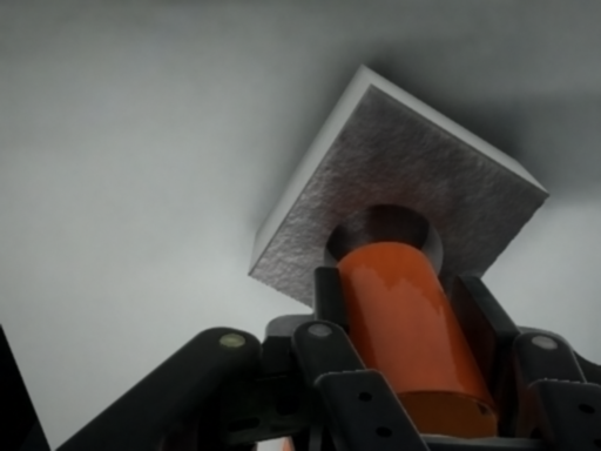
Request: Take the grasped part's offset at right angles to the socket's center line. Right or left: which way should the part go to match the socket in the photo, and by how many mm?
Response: Right, 2 mm
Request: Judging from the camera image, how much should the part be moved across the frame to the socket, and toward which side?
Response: 2 mm toward the right
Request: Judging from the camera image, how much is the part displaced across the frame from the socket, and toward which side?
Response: 2 mm toward the left
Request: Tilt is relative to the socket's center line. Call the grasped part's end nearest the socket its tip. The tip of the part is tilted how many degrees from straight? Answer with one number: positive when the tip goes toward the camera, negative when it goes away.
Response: +17°
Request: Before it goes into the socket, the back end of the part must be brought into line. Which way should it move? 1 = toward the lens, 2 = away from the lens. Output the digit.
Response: 1
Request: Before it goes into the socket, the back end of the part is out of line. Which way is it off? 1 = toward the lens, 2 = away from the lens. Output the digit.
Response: 2
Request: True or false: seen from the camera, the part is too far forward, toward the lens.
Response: False
